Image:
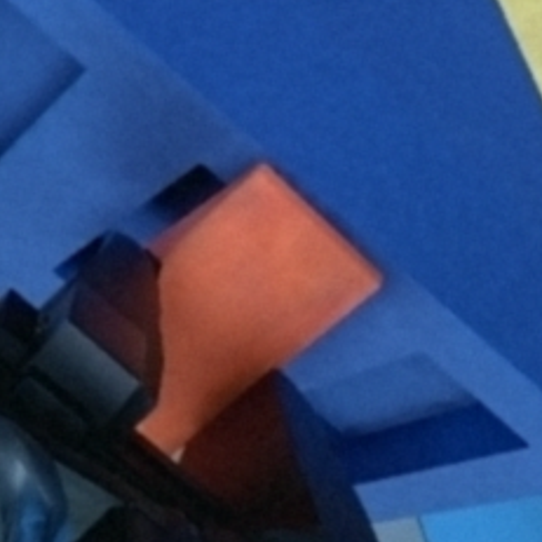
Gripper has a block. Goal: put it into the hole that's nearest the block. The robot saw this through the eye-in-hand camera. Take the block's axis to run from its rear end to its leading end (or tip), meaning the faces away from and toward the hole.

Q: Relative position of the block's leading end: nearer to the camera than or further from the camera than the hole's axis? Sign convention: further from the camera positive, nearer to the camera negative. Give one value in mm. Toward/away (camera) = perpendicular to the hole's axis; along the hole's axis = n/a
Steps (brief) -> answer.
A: Leading end at (222, 280), hole at (176, 271)
Gap along the axis ≈ 4.1 mm
Pushed straight in, it lands at (230, 264)
Its miss has a component of 31.8 px nearer to the camera
Scale that way ≈ 2.96 px/mm
Offset = 31.8 / 2.96 = 10.7 mm
Final answer: -10.7
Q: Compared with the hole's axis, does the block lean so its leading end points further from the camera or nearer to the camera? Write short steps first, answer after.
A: If it were straight, the block would be seen about 56° from end-on
It's seen about 51° from end-on
Its rear end leans 56 - 51 = 5° nearer to the camera, so its leading end points further from the camera
Final answer: further
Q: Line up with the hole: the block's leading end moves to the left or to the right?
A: left
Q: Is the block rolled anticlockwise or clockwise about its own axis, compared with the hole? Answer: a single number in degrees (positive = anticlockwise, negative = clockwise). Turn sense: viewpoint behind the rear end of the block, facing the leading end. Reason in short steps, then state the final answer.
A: Across its leading end, its midline runs from (164, 229) to (279, 330)
Matched to the hole, that would run from (164, 229) to (279, 330)
So it's rolled about 0°
Final answer: 0
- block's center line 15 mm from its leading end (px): (191, 342)
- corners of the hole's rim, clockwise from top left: (50, 270), (200, 162), (329, 272), (158, 354)
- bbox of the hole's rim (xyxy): [50, 162, 329, 354]
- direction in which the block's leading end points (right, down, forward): [0.35, -0.58, 0.73]
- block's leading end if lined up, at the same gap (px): (168, 287)
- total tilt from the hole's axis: 5°
